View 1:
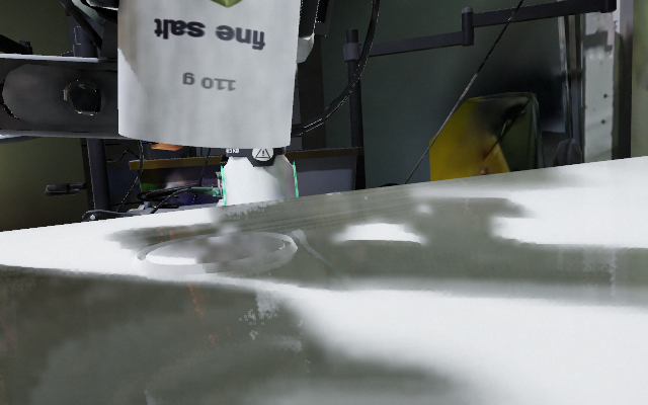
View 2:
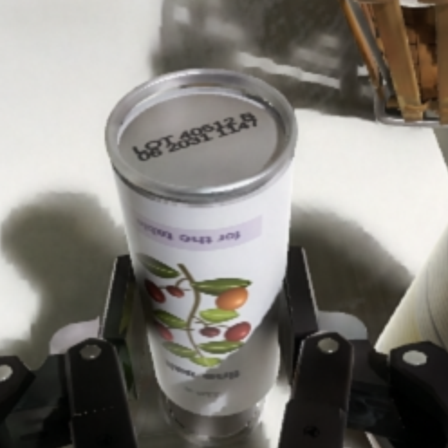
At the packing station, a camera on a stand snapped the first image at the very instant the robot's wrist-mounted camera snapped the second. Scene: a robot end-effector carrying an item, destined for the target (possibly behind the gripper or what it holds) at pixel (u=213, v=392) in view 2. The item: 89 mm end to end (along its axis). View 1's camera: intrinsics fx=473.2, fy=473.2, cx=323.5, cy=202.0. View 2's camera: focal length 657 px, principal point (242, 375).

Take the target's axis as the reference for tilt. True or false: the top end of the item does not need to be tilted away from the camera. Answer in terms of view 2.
True
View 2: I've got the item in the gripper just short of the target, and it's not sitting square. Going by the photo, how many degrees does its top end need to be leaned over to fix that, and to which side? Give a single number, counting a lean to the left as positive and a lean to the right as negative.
-6°
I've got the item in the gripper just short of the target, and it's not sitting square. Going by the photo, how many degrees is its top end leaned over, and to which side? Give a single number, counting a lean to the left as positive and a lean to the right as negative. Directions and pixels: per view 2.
6°
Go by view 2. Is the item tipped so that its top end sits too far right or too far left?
left
